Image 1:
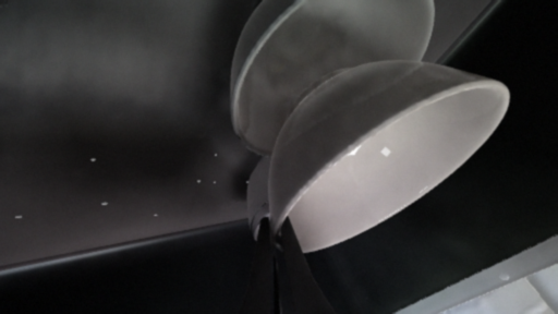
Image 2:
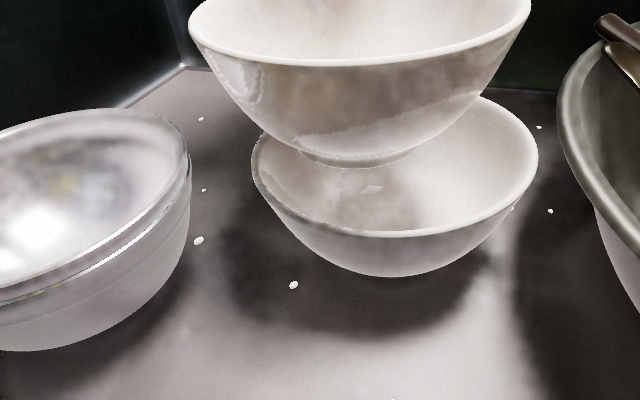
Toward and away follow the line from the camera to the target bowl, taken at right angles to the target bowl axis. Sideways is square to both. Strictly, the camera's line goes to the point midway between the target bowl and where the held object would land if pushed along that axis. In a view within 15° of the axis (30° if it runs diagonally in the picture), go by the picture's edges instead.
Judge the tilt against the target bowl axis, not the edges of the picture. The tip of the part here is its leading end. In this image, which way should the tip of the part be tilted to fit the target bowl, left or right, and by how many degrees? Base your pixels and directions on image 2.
Right, 2 degrees
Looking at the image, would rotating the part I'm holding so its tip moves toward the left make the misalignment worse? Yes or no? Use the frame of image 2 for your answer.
Yes
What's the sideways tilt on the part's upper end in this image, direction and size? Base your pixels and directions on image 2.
Right, 2°
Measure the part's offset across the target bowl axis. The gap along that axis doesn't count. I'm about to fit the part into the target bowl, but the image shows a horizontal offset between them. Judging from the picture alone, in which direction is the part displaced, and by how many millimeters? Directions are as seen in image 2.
Left, 12.3 mm.
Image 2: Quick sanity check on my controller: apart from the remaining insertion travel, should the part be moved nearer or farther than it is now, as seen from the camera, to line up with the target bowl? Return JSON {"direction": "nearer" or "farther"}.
{"direction": "nearer"}
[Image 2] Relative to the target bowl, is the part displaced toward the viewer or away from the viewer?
Away from the viewer
